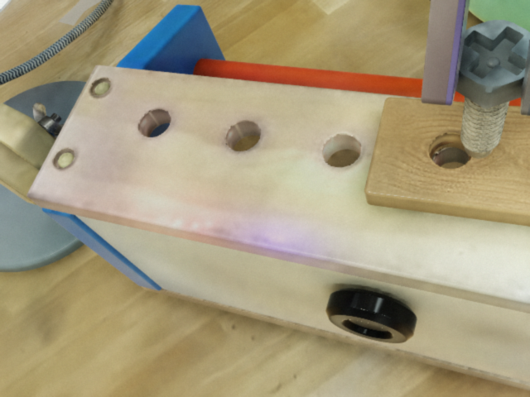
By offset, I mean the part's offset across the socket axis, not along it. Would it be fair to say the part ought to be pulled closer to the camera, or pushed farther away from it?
pushed
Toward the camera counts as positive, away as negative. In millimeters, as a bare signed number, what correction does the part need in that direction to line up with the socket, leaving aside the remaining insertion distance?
-3.7
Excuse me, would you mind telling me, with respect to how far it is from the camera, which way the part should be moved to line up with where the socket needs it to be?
Farther from the camera
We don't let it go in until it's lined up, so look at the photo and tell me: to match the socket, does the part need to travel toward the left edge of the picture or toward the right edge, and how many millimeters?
Toward the left edge, 8.4 mm
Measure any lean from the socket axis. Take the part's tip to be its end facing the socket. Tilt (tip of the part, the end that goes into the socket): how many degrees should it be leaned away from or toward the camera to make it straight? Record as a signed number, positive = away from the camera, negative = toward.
-6°
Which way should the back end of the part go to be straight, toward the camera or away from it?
Away from the camera, by 6°.
